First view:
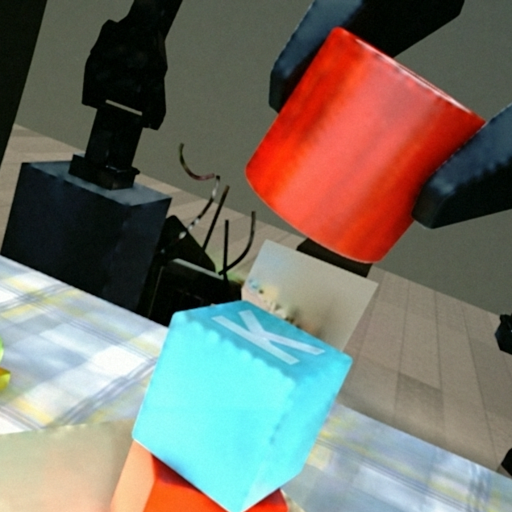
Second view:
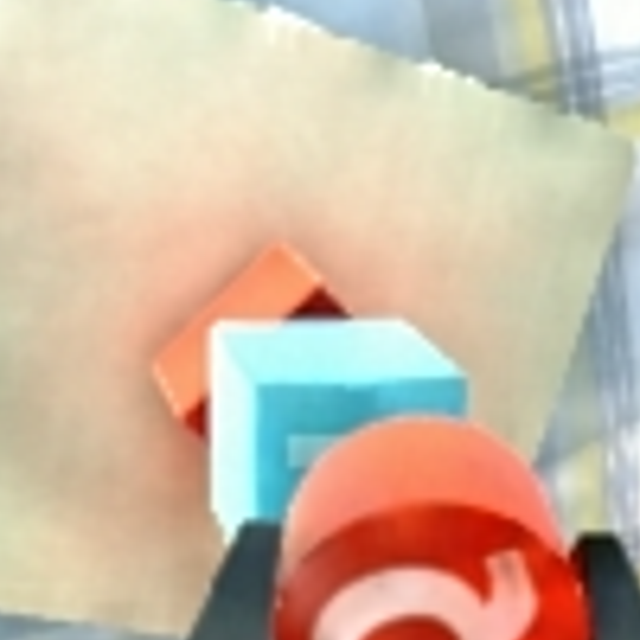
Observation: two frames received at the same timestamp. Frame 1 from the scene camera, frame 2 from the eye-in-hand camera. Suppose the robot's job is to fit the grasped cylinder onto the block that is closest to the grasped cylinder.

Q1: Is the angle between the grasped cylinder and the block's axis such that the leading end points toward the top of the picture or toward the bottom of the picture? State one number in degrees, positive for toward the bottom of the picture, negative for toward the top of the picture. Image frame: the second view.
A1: +2

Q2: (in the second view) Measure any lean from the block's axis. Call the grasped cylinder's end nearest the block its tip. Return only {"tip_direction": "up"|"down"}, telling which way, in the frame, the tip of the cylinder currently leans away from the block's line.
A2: {"tip_direction": "down"}

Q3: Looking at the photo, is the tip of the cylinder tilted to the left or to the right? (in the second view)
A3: To the right.

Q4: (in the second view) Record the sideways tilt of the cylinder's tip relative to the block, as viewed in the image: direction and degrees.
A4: Right, 15°

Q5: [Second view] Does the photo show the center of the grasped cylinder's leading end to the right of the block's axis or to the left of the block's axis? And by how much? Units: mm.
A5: 0.2 mm left

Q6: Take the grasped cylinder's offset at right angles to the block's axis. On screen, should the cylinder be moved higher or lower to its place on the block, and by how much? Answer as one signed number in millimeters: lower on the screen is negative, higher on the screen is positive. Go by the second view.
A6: -3.1 mm

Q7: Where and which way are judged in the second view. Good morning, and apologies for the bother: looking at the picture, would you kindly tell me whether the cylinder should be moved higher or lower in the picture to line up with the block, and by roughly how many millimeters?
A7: Lower, by 3.1 mm
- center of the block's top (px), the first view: (266, 335)
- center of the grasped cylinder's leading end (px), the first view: (312, 212)
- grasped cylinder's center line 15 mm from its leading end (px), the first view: (362, 144)
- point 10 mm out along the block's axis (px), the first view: (284, 291)
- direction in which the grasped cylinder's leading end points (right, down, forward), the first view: [-0.47, 0.74, 0.48]
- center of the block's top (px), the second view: (360, 486)
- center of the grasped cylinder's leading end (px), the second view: (420, 543)
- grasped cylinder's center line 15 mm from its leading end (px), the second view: (425, 596)
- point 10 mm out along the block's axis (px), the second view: (381, 514)
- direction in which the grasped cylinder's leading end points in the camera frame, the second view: [-0.06, -0.39, 0.92]
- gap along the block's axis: 26.9 mm
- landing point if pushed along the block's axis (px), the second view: (358, 464)
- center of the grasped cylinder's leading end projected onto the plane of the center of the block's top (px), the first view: (261, 338)

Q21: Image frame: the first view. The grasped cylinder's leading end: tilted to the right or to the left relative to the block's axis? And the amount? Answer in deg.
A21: 14° left

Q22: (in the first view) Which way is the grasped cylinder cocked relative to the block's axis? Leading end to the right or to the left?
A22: left
